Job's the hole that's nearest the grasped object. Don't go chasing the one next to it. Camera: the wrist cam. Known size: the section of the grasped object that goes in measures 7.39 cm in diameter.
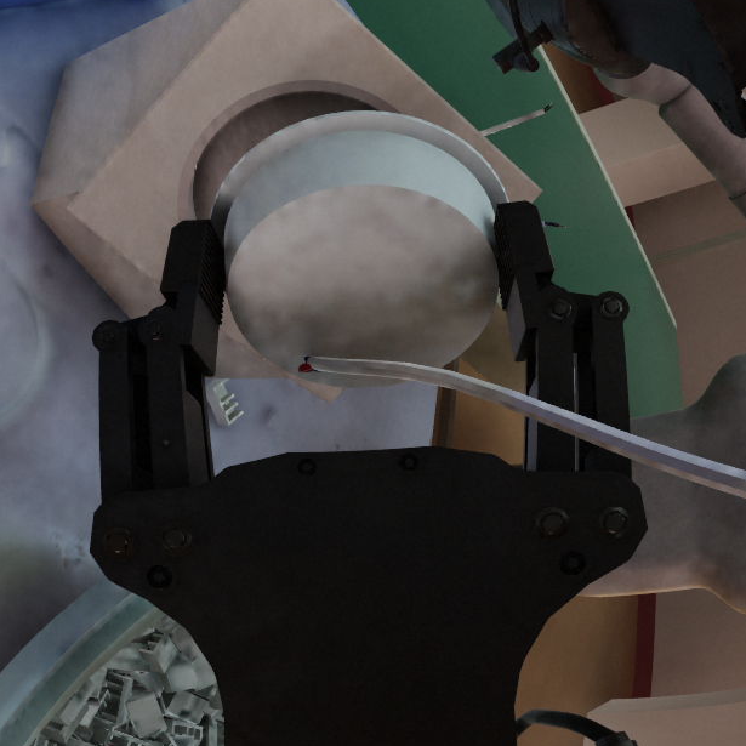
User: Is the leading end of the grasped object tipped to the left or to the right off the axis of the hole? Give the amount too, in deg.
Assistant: right, 7°
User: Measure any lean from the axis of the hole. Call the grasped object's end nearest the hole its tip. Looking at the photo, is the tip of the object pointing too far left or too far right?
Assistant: It's pointing too far right.
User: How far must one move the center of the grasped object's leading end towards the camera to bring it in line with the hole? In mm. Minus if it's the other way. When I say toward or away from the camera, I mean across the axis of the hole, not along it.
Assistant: -5
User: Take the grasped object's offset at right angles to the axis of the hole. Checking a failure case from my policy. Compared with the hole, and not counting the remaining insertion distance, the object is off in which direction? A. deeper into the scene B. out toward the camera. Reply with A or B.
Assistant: B
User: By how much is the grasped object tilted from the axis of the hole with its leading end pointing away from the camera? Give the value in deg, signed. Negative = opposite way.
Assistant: -11
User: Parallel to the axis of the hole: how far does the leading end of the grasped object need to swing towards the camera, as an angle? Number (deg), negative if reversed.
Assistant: -11
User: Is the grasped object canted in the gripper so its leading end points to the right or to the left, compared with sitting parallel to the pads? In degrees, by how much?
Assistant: left, 1°
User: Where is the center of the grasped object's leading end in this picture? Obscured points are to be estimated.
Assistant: (361, 246)
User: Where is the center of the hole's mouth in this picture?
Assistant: (310, 211)
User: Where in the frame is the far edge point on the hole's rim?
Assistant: (335, 314)
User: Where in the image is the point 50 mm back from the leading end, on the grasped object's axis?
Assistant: (369, 403)
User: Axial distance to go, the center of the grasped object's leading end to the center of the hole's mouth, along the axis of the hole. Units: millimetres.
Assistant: 45 mm
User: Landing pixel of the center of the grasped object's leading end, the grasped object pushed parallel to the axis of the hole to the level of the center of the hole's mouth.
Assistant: (342, 187)
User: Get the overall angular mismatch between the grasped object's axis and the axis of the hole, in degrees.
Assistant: 13°
